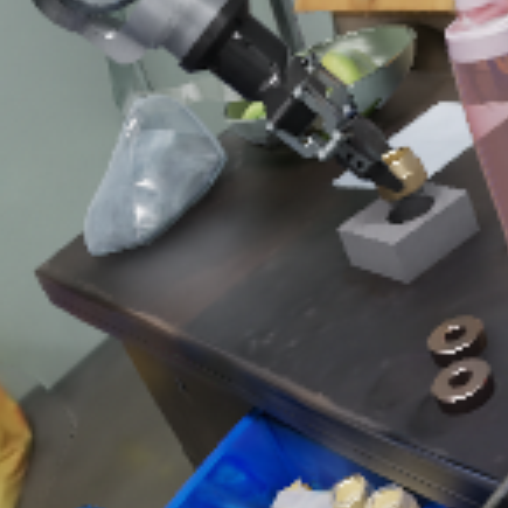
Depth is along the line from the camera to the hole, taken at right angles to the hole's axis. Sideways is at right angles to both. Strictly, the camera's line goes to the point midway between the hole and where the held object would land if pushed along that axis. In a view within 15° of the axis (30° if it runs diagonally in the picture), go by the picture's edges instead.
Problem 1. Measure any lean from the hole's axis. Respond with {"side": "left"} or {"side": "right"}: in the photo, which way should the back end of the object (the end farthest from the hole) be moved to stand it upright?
{"side": "right"}
